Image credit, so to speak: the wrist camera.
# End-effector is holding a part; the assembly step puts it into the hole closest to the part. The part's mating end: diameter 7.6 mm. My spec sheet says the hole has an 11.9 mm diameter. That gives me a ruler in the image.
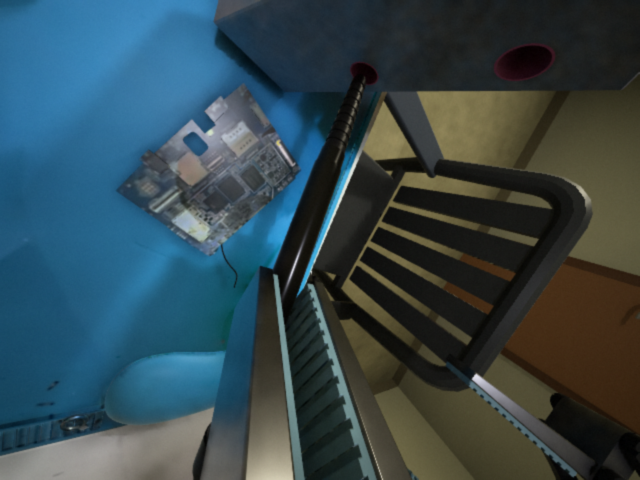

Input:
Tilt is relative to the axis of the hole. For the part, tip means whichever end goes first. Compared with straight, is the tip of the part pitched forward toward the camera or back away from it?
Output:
The tip is pitched back away from the camera.
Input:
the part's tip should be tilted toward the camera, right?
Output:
yes
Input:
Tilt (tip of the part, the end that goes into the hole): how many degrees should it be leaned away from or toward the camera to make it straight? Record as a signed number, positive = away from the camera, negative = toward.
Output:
-15°
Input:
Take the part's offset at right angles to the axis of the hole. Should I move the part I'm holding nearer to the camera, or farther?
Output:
I should move it nearer.
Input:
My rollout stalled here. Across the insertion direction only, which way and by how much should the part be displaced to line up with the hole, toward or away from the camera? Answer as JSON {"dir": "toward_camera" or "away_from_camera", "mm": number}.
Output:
{"dir": "toward_camera", "mm": 2.1}
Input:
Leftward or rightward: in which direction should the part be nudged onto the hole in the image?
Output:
Rightward
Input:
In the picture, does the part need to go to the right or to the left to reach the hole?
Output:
It needs to go to the right.
